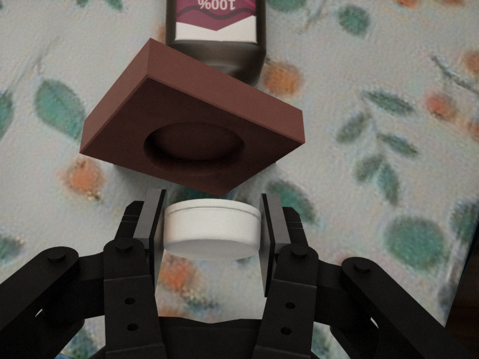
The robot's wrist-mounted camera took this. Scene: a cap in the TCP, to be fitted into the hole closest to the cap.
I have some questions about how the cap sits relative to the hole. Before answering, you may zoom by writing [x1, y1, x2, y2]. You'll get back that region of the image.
[80, 60, 340, 320]
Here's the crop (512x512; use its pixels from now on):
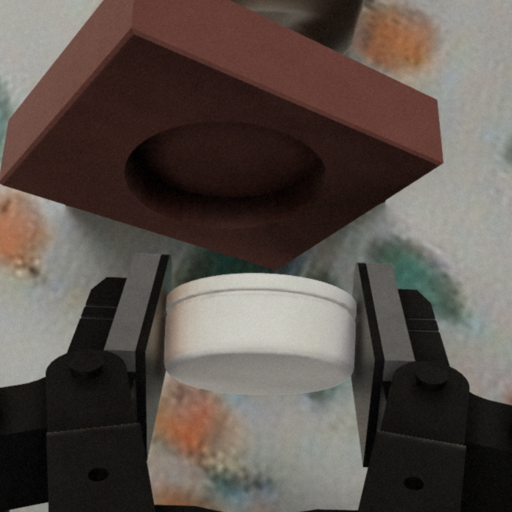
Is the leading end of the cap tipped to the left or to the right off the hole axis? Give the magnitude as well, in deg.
right, 1.1°
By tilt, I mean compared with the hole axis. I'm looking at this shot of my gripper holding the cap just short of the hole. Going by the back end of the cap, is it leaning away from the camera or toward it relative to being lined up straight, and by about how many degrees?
Away from the camera, 6.6°
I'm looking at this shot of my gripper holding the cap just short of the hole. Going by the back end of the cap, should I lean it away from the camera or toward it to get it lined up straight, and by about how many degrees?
Toward the camera, 6.6°
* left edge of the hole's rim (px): (124, 177)
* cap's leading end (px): (261, 304)
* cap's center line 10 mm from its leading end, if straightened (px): (261, 352)
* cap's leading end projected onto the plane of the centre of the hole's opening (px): (262, 171)
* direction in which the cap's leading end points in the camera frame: [0.01, -0.93, 0.38]
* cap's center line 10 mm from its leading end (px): (259, 354)
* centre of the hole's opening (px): (226, 179)
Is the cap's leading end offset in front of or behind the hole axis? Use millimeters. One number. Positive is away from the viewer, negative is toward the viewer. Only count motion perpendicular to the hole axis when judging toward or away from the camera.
-3.7
